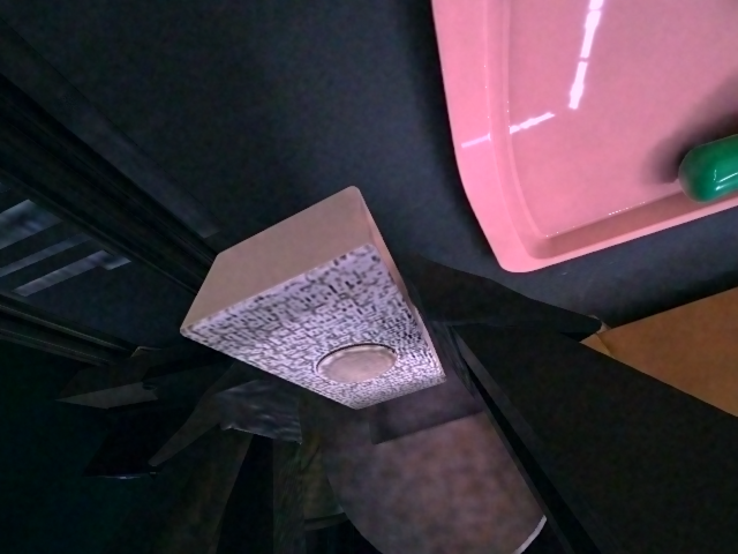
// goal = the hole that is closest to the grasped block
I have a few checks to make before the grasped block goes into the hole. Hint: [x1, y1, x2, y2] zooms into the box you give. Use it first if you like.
[210, 224, 540, 554]
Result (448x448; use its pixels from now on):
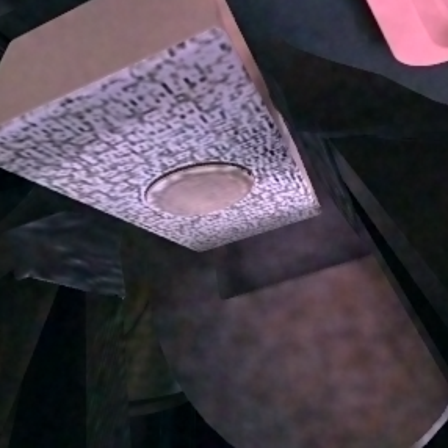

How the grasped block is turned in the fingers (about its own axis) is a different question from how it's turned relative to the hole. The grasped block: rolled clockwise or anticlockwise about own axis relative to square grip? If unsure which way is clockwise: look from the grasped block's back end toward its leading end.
Clockwise

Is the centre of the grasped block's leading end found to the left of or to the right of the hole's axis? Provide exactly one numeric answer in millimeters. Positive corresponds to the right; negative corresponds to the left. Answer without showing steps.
-7.0

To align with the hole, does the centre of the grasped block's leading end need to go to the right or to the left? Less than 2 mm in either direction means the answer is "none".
Right

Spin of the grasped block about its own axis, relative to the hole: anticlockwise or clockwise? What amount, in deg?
1° clockwise

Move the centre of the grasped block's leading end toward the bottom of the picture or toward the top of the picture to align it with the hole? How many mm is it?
8.3 mm down

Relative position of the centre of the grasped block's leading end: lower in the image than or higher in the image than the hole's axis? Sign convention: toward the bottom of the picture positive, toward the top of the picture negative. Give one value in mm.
-8.3

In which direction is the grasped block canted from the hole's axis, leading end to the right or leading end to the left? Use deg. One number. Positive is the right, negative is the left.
-1

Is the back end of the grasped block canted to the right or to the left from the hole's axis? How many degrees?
1° right
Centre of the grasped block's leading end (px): (249, 197)
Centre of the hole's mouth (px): (277, 226)
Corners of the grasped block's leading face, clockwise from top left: (190, 183), (295, 145), (323, 214), (198, 253)
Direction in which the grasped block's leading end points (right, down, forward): [0.39, 0.61, 0.69]
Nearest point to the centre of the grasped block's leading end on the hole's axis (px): (276, 224)
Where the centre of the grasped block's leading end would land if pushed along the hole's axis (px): (250, 198)
